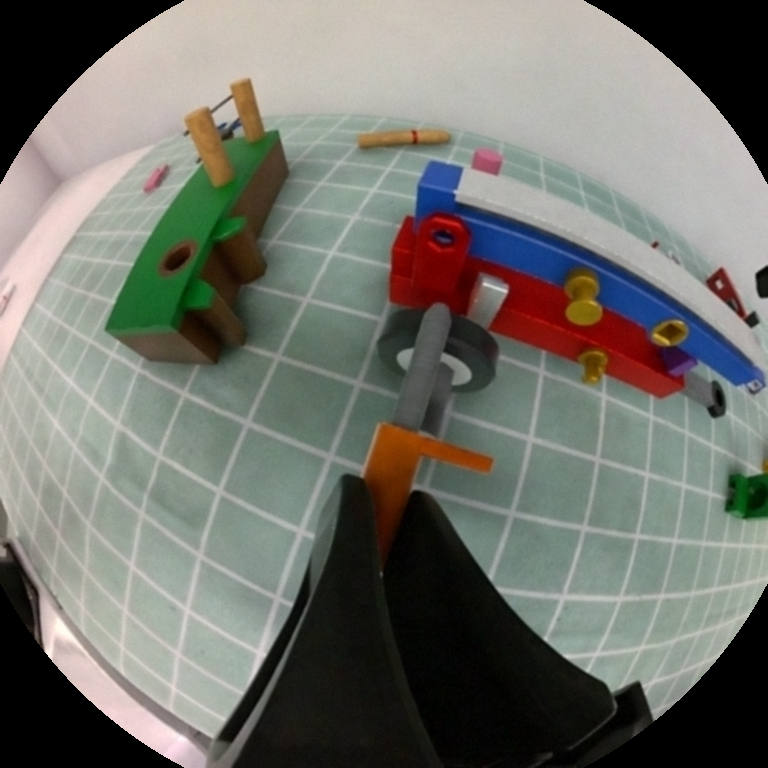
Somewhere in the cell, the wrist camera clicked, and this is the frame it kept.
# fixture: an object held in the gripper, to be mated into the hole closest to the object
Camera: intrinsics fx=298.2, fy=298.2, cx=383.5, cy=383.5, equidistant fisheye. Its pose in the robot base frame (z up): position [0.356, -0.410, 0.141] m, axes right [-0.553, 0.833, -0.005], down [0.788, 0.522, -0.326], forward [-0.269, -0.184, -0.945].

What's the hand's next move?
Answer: Swing the object's rear end 9° to the near side, pivoting on its leading end. Move the object 5.4 mm left and 1.8 mm to the far side. Then guide it straight in.

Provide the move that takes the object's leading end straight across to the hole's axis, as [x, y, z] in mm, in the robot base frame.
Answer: [1.5, -5.2, -1.7]

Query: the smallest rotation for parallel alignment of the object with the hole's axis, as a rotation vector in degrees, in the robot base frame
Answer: [2, -9, 1]

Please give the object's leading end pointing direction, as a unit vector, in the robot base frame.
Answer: [-0.95, -0.26, 0.16]

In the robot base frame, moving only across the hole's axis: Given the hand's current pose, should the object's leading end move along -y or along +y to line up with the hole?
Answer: -y

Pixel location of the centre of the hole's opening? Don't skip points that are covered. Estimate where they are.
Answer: (442, 241)

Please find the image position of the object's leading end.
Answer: (441, 306)

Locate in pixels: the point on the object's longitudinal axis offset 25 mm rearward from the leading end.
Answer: (417, 386)

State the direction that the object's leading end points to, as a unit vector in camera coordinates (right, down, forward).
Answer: [0.31, -0.94, 0.16]

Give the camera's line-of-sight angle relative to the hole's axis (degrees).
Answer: 42

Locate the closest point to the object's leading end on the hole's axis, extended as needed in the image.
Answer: (422, 304)

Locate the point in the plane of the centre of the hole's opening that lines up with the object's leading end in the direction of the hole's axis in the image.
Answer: (458, 242)
